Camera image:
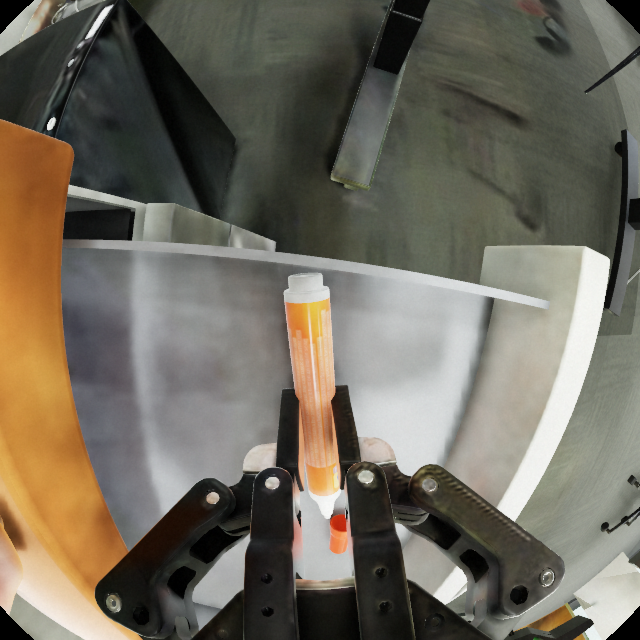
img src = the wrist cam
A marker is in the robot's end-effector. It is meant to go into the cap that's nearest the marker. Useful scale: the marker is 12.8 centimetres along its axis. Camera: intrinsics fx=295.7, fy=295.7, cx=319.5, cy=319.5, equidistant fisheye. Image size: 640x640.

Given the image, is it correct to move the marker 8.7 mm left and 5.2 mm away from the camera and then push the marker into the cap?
Not yet. That move goes the wrong way. Tilt the marker's tail end 7 degrees right and 5 degrees away from the camera, pivoting on its leading end. Move the marker 8.7 mm right and 5.2 mm away from the camera. Then push it straight in.
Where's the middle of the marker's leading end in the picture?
[327, 517]
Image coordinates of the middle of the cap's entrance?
[342, 523]
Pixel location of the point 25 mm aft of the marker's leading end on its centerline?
[324, 488]
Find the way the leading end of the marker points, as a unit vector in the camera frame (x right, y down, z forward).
[0.07, 0.96, 0.27]
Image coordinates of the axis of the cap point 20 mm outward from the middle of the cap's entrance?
[346, 501]
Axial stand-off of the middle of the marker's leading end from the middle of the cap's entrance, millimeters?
10.2 mm
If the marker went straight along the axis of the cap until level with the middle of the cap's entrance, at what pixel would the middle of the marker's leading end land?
[326, 527]
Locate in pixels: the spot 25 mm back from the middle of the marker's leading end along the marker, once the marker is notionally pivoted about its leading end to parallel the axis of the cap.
[331, 486]
